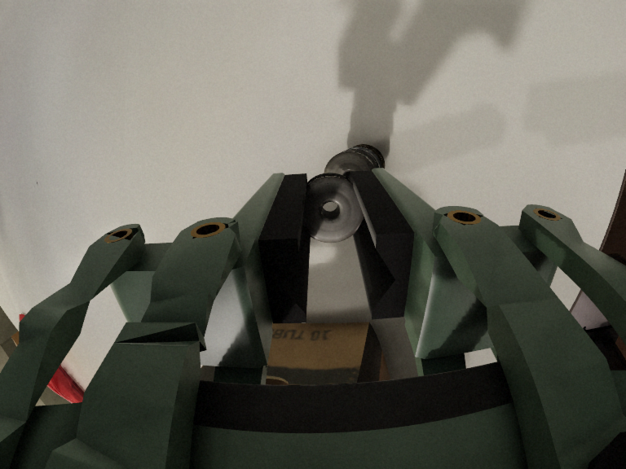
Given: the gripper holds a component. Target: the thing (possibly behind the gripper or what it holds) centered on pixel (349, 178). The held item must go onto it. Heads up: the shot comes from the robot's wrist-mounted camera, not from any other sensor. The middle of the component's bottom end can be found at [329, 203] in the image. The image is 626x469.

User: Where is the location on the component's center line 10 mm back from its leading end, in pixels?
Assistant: [330, 209]

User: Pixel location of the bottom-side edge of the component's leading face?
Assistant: [329, 232]

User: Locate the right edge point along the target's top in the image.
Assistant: [376, 180]

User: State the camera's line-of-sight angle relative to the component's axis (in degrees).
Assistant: 11.9

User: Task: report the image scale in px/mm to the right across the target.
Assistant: 2.4

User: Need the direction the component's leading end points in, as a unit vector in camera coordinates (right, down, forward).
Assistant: [0.03, -0.31, 0.95]

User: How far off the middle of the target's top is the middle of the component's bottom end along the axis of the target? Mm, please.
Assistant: 18.4 mm

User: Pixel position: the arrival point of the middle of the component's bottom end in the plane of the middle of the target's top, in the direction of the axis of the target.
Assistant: [340, 191]

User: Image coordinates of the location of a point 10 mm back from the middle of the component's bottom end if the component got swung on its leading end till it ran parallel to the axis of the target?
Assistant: [322, 211]

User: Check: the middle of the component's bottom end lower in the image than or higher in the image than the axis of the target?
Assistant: lower

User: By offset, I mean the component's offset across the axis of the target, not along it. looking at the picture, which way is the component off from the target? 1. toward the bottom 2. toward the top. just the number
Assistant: 1

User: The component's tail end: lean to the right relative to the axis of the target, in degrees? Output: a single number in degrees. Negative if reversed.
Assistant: 15.7

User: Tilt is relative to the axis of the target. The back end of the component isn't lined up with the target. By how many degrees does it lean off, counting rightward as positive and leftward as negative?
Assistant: +15.7°

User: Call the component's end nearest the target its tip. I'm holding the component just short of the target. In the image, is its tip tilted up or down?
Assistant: Down

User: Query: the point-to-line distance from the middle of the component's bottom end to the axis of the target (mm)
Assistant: 6.6
